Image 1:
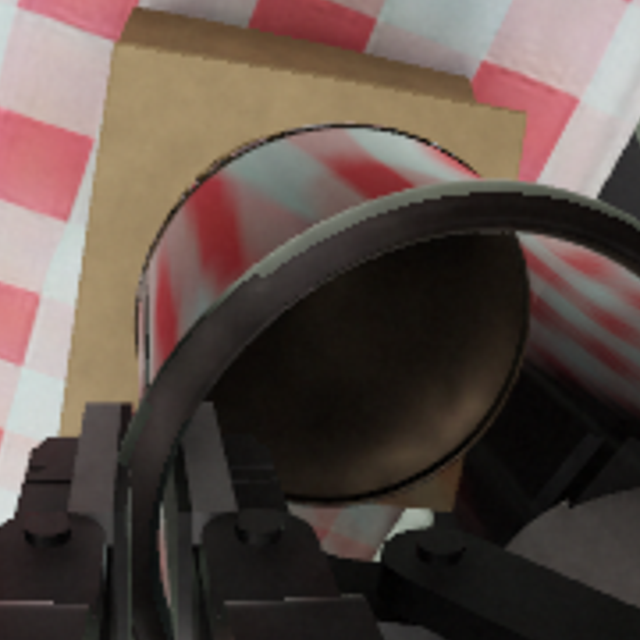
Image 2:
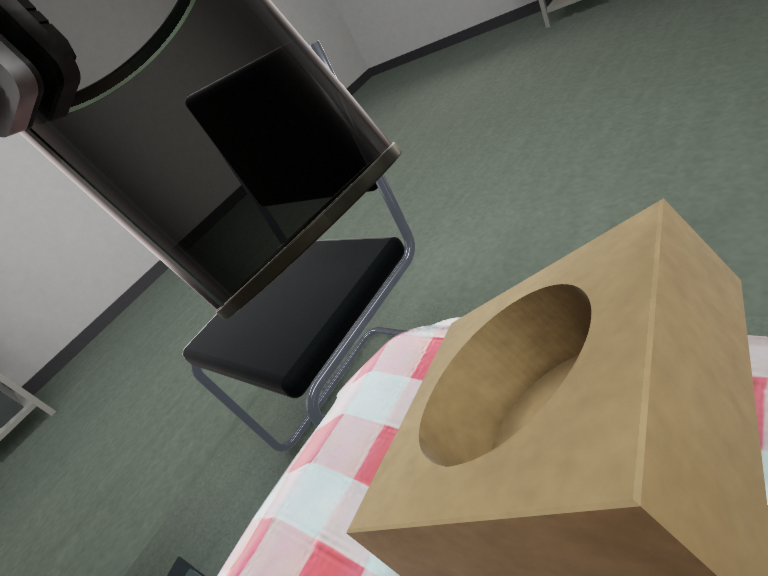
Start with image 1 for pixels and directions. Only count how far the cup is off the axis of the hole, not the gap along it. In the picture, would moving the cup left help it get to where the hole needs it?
No

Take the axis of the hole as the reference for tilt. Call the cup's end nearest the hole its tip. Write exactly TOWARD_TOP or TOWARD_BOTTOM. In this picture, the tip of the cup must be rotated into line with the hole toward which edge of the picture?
TOWARD_BOTTOM

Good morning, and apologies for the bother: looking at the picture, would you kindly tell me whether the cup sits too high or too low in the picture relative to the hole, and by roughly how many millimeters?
Too high, by 4.7 mm

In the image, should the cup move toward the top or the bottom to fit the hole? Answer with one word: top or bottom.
bottom
